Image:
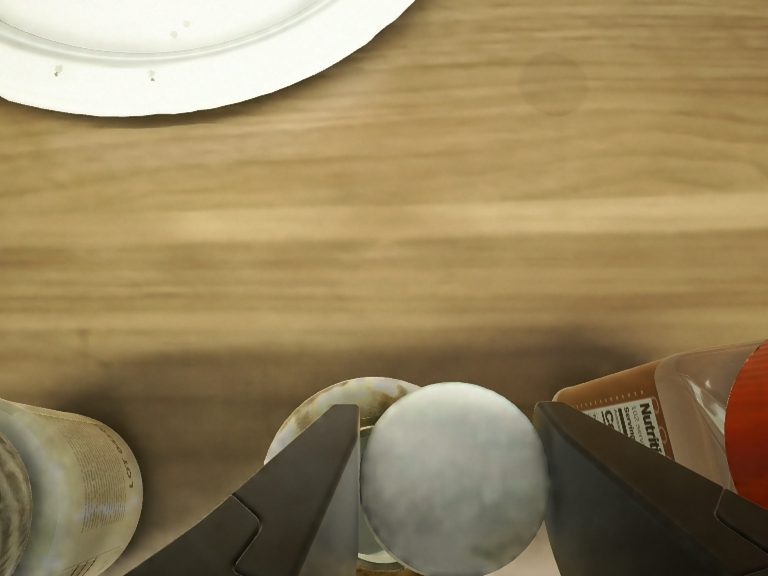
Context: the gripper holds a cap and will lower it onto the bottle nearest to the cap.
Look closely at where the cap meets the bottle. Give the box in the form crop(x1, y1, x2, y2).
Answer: crop(220, 176, 620, 576)
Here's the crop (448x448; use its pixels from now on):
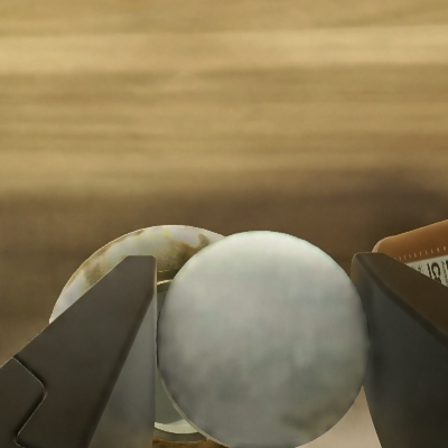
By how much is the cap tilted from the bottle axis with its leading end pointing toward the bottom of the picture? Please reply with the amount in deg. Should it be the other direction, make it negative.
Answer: 5
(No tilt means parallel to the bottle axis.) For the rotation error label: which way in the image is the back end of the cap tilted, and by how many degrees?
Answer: Left, 4°
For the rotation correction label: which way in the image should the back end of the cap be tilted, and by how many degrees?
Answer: Right, 4°
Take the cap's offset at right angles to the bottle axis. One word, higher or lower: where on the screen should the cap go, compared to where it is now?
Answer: lower
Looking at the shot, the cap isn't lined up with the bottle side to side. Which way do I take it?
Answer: Left
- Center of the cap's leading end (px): (255, 342)
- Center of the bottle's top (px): (184, 359)
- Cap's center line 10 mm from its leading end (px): (262, 337)
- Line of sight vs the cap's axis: 6°
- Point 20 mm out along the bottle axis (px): (198, 367)
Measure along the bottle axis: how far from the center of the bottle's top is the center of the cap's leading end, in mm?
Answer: Unclear from nearly end-on: probably 0 to 13 mm. A look from the side would settle it.
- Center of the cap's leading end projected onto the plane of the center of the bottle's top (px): (251, 341)
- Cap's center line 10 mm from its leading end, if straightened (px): (269, 344)
